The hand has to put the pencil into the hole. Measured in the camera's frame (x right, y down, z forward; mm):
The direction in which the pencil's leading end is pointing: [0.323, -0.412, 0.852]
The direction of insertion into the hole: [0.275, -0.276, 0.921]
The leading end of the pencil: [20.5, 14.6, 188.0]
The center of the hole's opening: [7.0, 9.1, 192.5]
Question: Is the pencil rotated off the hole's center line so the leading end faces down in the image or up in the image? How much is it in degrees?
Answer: Up, 9 deg
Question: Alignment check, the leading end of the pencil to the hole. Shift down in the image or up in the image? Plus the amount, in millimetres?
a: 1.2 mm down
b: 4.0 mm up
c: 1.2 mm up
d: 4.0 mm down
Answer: b
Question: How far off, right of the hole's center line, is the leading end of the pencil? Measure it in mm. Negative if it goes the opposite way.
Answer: 14.6
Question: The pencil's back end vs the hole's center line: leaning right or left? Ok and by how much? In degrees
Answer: Left, 3 deg
